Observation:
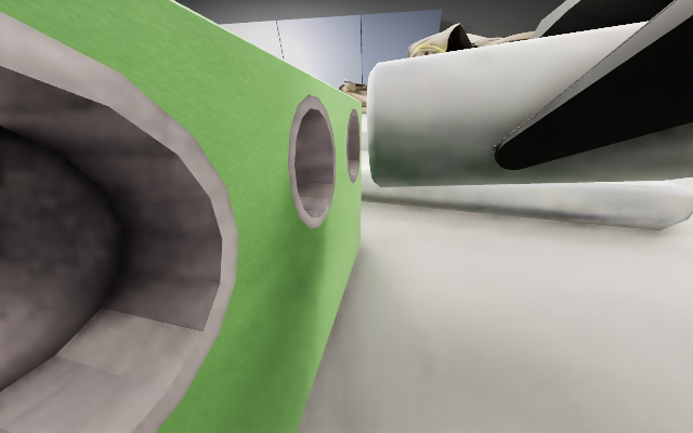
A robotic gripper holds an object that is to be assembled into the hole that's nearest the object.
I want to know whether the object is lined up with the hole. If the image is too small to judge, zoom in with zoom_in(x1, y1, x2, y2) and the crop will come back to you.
zoom_in(260, 10, 590, 340)
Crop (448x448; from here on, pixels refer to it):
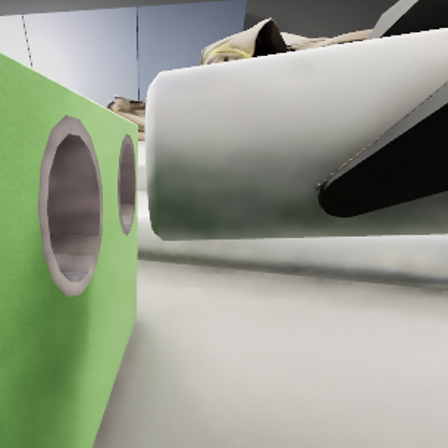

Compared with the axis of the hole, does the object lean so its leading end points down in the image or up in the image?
Down

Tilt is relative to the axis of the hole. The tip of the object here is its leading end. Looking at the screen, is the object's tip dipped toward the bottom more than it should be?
Yes

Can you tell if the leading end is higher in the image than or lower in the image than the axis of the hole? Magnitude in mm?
11 mm higher

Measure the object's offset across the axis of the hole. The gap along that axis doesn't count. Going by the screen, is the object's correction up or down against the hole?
The correction is down on the screen.
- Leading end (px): (153, 165)
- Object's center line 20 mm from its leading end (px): (242, 158)
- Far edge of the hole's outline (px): (100, 208)
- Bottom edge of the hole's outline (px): (82, 280)
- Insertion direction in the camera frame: [-0.97, -0.07, 0.22]
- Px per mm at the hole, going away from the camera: 1.4
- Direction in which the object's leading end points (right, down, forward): [-0.97, -0.01, 0.22]
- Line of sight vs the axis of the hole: 69°
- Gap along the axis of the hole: 18 mm
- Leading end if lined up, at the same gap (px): (150, 214)
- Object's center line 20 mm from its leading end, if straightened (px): (242, 164)
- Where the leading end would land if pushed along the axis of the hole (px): (80, 166)
